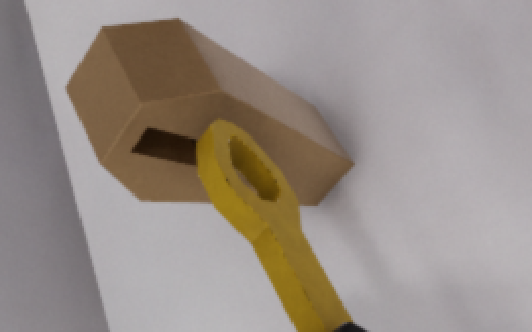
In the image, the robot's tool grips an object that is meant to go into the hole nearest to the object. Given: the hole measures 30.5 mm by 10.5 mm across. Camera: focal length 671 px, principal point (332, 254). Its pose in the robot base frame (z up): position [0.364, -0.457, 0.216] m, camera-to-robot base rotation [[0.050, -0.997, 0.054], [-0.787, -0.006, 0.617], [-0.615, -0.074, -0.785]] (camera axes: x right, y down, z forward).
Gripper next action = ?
Tilt the object's rear end 3° closer to the camera, pivoting on its leading end. Shift the object 13.3 mm left and 11.3 mm farther from the camera. Then slide it straight in.

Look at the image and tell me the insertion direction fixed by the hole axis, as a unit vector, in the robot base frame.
[0.76, 0.65, 0.00]

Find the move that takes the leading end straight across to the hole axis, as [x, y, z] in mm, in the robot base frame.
[-11.2, 13.3, -1.7]
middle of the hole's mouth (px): (179, 149)
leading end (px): (217, 129)
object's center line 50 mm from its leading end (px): (291, 263)
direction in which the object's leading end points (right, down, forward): [-0.46, -0.80, 0.39]
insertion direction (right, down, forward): [-0.47, -0.76, 0.44]

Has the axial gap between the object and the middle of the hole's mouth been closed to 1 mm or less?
no
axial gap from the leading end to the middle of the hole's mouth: 9.8 mm
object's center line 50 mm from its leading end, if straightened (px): (292, 257)
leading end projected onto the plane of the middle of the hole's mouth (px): (205, 107)
